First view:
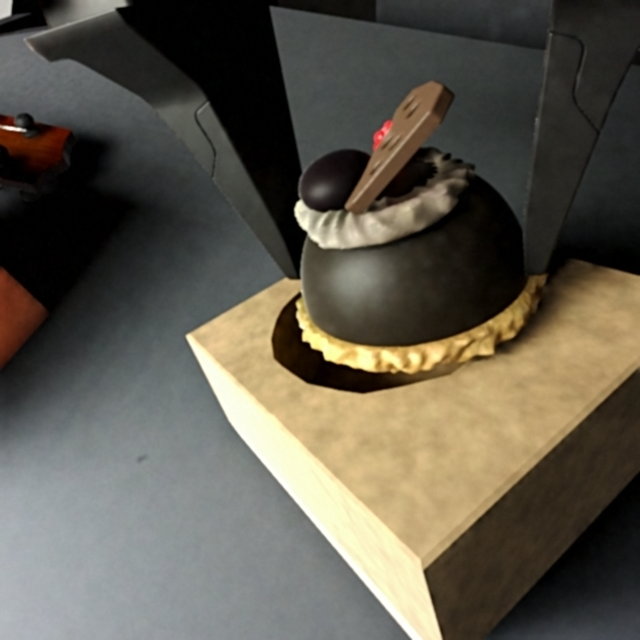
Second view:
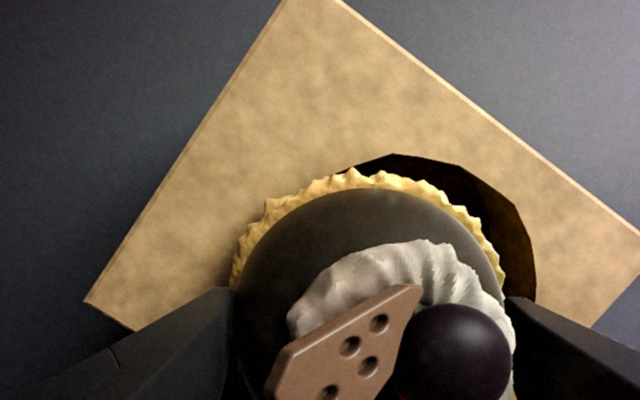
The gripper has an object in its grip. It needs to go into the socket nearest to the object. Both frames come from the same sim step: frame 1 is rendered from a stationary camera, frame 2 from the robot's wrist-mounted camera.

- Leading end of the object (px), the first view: (416, 297)
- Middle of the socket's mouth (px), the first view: (384, 309)
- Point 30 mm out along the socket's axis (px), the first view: (361, 212)
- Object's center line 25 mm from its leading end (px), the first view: (400, 214)
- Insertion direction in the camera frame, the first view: [0.26, 0.80, 0.54]
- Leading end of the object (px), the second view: (360, 301)
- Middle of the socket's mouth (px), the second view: (398, 290)
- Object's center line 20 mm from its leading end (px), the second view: (370, 343)
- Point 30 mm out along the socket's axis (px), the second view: (425, 357)
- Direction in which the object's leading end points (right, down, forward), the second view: [-0.02, -0.22, 0.97]
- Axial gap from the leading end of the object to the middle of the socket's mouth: 2.6 mm
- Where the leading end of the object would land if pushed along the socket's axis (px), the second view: (359, 296)
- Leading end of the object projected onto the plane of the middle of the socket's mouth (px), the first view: (418, 305)
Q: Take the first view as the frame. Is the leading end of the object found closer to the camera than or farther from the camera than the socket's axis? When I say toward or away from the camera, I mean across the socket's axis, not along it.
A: Closer
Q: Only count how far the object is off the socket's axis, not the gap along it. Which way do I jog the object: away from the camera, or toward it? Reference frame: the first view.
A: away
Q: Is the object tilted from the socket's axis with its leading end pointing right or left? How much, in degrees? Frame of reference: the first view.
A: 0.2° right
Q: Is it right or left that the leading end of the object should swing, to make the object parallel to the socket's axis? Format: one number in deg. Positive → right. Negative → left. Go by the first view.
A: -0.2
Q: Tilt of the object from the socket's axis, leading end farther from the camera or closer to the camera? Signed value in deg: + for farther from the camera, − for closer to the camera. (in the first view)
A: 0.6
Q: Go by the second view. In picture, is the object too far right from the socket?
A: No
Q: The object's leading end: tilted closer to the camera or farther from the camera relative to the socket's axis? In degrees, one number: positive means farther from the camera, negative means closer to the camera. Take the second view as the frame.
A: 0.6
